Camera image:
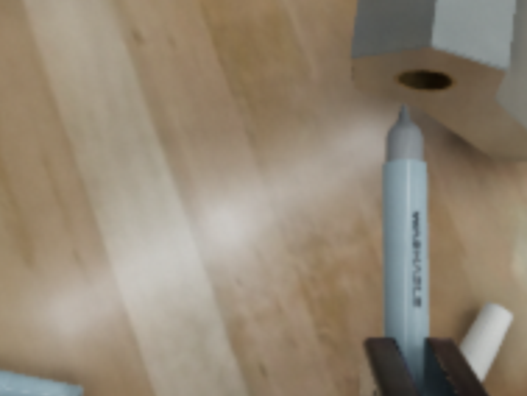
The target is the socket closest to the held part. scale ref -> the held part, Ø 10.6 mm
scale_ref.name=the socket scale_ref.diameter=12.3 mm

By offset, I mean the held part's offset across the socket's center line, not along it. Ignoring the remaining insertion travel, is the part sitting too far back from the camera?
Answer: Yes.
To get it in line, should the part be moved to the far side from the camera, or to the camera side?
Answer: To the camera side, 6.4 mm.
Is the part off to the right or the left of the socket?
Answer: It's off to the left.
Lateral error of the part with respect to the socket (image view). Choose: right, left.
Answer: Left
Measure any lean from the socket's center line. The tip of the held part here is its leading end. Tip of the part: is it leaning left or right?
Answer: Left.
